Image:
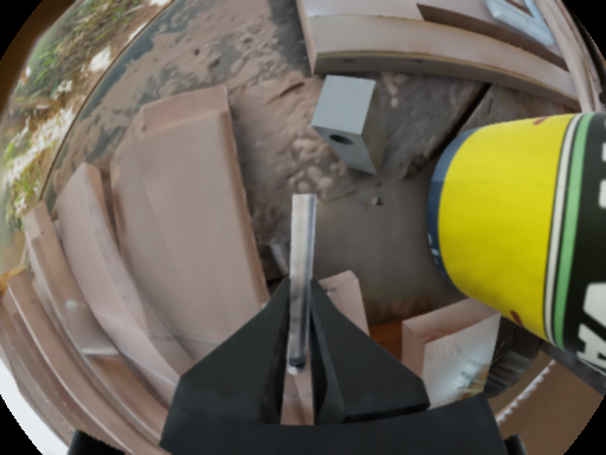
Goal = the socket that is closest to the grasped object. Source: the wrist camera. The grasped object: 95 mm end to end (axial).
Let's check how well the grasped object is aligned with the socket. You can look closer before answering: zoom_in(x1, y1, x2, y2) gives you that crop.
zoom_in(210, 80, 410, 280)
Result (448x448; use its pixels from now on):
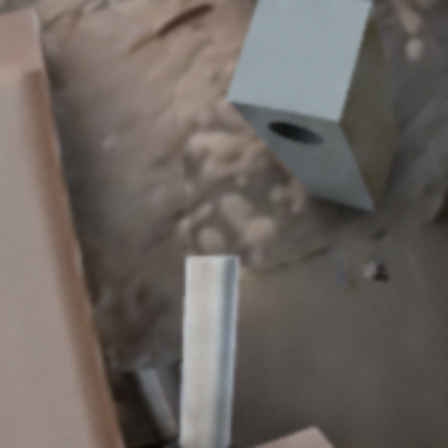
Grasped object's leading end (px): (213, 254)
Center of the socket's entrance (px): (296, 133)
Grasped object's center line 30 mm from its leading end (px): (207, 401)
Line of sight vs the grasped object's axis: 88.4°
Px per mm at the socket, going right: 4.9
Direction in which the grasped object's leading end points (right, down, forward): [0.04, -0.99, -0.11]
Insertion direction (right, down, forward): [0.29, -0.95, -0.12]
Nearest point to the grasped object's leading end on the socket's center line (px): (255, 267)
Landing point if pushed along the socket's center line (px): (254, 120)
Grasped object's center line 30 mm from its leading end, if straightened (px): (170, 395)
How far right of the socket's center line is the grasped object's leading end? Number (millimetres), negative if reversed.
-8.8
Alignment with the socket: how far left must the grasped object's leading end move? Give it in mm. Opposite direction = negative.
-8.8
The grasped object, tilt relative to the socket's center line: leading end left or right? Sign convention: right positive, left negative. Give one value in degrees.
-14.8
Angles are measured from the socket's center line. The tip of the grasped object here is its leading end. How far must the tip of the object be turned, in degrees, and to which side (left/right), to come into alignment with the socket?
14.8 degrees, right
